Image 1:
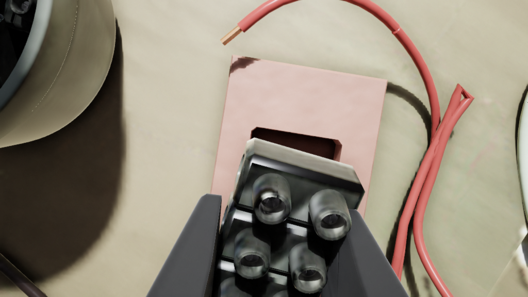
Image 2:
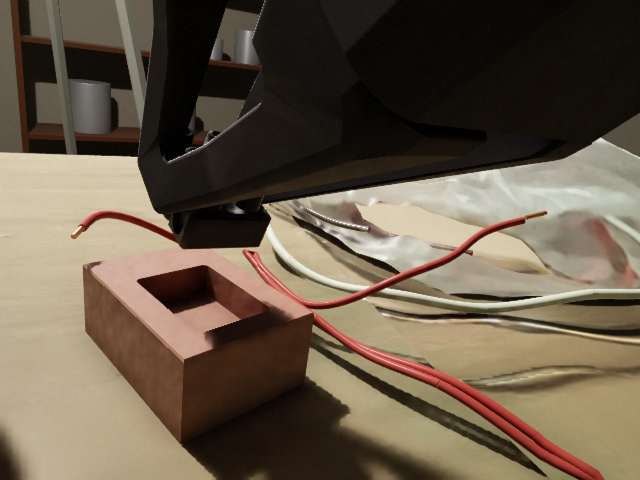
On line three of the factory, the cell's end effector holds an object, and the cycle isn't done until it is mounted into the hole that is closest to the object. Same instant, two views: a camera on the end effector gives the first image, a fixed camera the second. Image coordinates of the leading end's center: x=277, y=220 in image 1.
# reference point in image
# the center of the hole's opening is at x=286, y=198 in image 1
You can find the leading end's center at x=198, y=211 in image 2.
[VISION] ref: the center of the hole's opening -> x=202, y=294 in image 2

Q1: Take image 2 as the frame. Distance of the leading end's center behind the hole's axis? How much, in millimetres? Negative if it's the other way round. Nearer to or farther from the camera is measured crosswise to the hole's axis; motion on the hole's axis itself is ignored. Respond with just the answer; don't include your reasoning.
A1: -2.6
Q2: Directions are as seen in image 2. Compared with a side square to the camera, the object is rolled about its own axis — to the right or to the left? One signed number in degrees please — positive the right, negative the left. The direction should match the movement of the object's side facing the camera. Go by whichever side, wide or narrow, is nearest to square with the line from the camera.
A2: 31
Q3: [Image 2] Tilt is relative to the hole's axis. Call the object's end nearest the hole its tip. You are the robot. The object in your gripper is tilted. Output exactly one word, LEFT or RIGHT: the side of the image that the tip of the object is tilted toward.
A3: LEFT
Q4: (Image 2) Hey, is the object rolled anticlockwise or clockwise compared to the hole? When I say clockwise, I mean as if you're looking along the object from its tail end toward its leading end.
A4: Clockwise
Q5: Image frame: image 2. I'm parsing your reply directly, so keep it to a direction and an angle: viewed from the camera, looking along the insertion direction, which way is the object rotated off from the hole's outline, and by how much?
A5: clockwise 8°
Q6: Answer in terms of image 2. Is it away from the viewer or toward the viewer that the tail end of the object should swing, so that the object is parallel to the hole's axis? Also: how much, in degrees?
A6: Away, 14 degrees
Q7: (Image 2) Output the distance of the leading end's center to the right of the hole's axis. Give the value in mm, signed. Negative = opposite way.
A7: -1.8
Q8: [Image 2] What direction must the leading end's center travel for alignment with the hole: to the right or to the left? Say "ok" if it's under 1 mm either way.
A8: Right
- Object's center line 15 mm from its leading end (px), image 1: x=280, y=267
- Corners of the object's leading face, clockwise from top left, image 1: x=248, y=133, x=356, y=165, x=301, y=295, x=205, y=271
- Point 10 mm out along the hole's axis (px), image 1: x=289, y=205
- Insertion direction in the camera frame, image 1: [0.00, -0.03, 1.00]
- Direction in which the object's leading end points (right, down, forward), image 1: [-0.01, -0.36, 0.93]
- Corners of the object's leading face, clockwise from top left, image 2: x=139, y=174, x=213, y=180, x=261, y=250, x=179, y=252
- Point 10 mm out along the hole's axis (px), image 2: x=203, y=261
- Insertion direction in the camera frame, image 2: [-0.13, 0.93, 0.34]
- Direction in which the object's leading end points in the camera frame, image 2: [-0.39, 0.78, 0.49]
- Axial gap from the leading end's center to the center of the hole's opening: 24.7 mm
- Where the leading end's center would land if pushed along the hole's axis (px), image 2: x=194, y=298
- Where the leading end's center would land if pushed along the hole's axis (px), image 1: x=274, y=201
